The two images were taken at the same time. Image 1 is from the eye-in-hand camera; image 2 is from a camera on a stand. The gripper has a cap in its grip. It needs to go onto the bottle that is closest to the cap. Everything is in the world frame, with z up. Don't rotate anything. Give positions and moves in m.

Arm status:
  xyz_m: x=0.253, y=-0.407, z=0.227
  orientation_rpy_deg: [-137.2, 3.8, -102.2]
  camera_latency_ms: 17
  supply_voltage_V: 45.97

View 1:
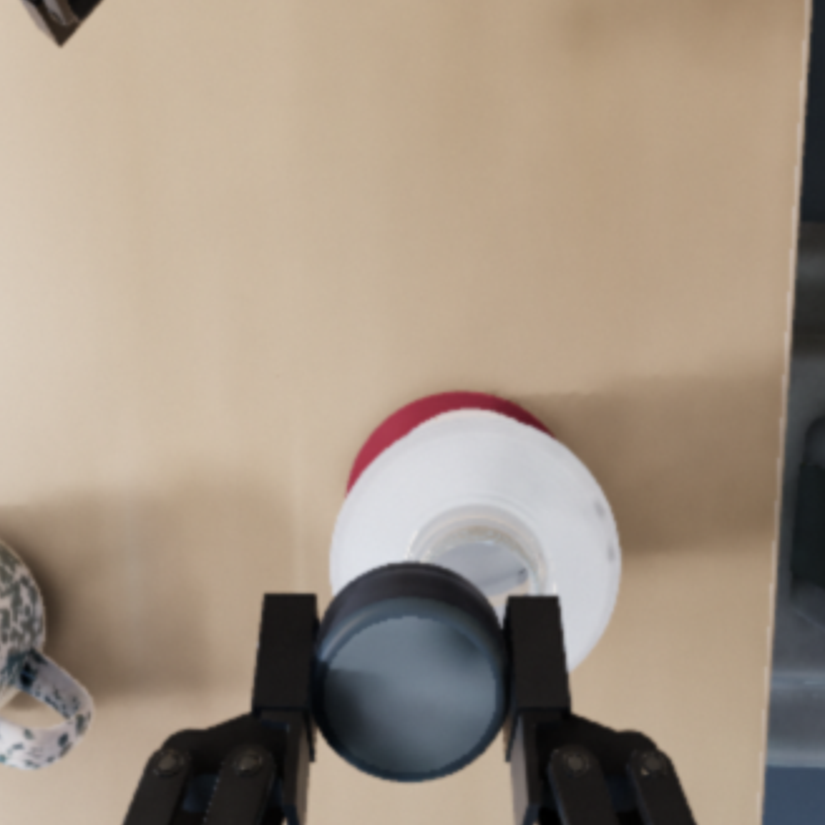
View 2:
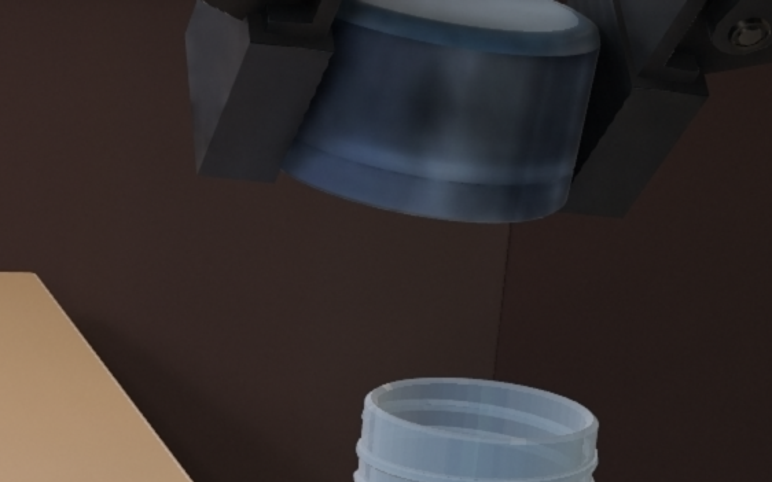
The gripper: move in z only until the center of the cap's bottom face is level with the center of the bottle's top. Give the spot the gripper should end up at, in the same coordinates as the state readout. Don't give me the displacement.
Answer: x=0.253, y=-0.407, z=0.202
